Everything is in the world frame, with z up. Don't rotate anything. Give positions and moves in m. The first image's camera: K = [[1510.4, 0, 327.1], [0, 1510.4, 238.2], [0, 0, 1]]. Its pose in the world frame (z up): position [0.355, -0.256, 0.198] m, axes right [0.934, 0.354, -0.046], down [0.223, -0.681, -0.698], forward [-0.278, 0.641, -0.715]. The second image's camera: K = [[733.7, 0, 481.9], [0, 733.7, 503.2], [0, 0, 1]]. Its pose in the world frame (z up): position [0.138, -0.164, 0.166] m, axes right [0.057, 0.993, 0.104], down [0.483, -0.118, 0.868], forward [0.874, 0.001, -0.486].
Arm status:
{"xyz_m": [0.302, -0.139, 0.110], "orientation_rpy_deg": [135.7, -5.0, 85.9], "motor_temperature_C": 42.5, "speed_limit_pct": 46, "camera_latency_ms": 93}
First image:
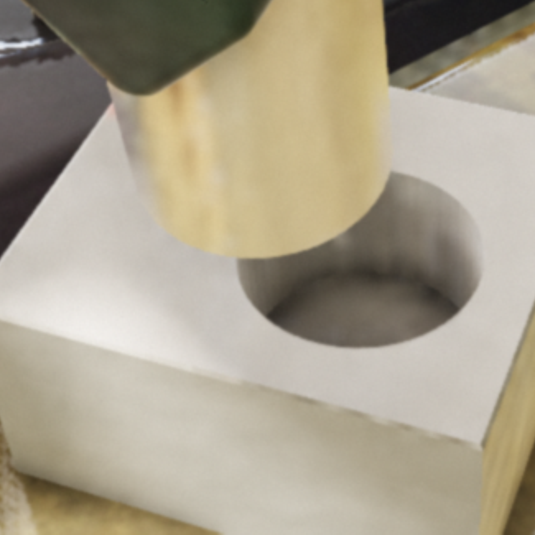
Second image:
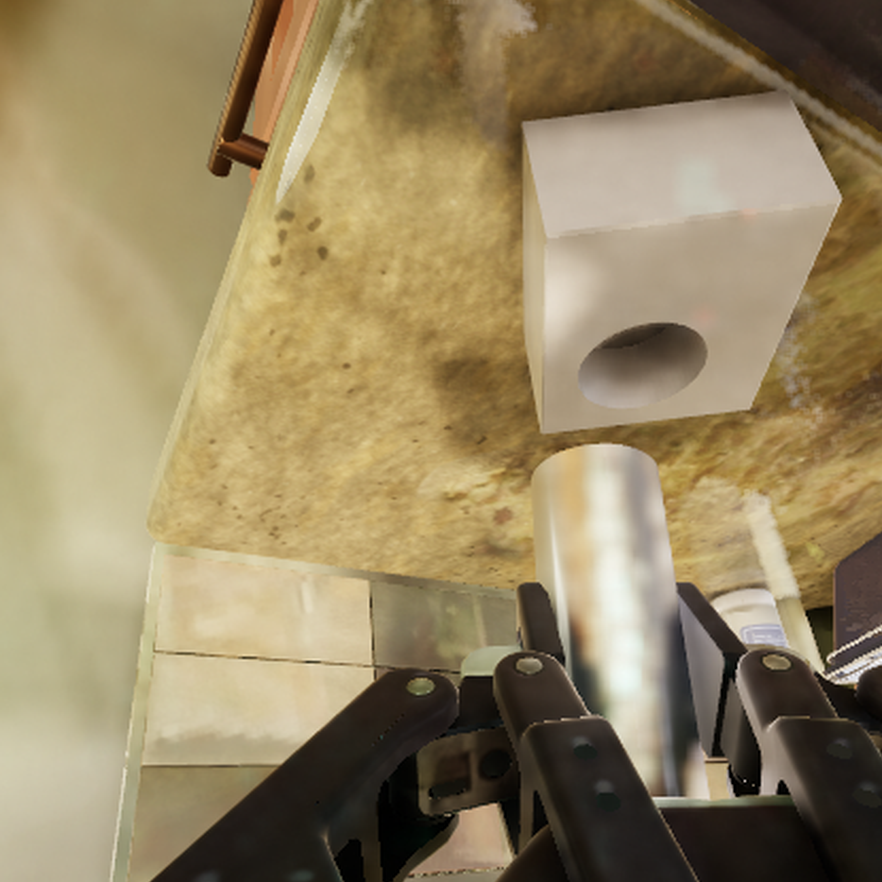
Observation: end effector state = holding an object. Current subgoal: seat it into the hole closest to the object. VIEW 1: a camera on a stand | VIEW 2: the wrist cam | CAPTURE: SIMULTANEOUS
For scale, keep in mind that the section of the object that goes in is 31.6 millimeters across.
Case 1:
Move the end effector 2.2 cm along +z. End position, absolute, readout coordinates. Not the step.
[0.302, -0.139, 0.132]
